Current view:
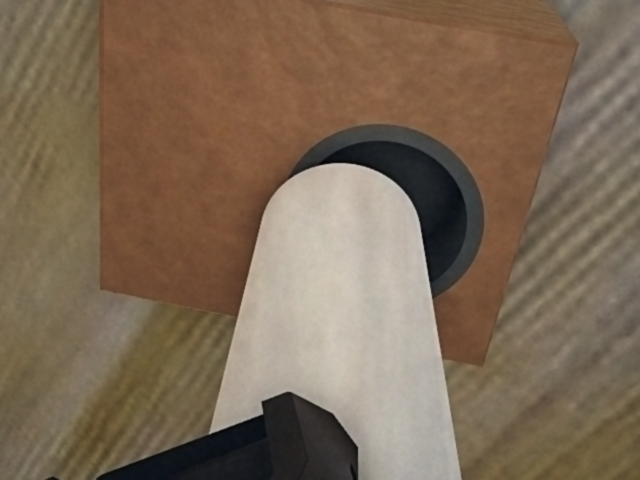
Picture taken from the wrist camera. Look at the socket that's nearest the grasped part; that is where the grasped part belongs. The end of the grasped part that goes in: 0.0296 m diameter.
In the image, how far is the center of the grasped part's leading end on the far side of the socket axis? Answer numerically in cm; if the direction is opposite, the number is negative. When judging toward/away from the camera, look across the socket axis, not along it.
0.27

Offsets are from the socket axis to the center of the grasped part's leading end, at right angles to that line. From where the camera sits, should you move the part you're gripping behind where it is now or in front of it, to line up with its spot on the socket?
In front

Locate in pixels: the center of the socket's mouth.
[380, 222]

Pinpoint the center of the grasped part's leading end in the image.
[340, 236]

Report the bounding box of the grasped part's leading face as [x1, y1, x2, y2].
[261, 162, 420, 303]

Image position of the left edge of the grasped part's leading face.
[261, 222]

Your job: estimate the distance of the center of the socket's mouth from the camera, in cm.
14.1 cm

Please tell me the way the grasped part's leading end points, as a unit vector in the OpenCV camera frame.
[0.04, -0.47, 0.88]

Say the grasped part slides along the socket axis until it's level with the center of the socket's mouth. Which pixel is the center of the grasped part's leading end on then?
[343, 226]

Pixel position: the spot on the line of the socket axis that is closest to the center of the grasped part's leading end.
[378, 232]
